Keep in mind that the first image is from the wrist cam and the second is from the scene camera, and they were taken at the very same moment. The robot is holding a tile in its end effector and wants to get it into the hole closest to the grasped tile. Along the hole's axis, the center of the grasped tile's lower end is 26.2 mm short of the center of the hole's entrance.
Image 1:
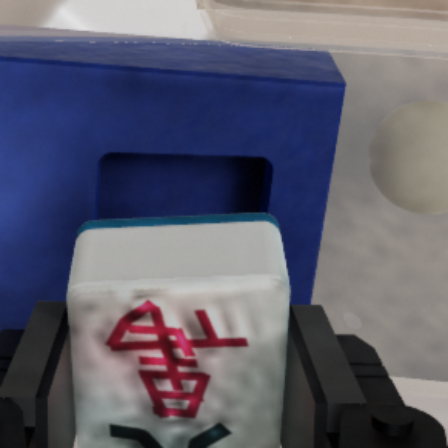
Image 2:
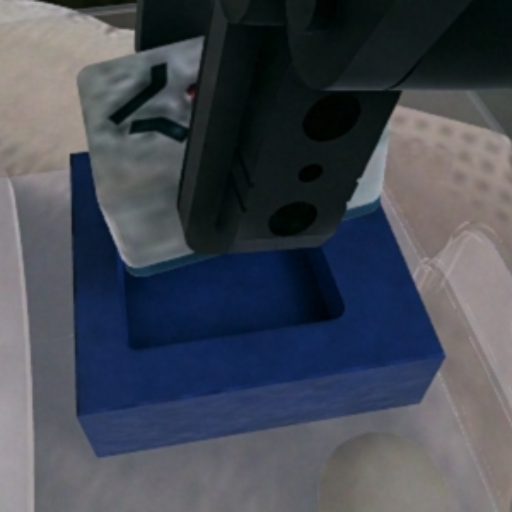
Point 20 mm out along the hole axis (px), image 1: (177, 306)
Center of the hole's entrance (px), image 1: (176, 252)
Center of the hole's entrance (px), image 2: (223, 265)
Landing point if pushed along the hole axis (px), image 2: (233, 263)
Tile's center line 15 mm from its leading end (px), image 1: (178, 375)
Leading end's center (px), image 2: (233, 177)
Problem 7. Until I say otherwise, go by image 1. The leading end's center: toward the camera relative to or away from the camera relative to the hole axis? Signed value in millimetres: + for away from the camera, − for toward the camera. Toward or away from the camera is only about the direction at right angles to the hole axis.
-2
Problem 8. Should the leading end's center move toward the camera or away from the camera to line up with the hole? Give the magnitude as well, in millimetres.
Away, 2 mm
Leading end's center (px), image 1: (177, 315)
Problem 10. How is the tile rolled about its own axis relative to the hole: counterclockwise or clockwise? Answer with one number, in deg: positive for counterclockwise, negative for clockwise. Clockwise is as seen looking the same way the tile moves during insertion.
5
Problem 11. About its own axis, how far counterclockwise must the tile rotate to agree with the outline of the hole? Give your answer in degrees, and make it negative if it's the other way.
-5
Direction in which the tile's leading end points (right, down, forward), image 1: [0.03, -0.45, 0.89]
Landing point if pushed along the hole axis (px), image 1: (177, 243)
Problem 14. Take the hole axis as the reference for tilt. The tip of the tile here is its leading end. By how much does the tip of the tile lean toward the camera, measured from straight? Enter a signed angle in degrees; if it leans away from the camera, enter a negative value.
6°
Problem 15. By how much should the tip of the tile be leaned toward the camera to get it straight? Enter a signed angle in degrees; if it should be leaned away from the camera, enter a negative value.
-6°
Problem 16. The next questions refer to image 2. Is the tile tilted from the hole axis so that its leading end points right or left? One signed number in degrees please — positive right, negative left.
6
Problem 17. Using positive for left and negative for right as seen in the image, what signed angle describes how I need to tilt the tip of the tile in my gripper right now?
6°
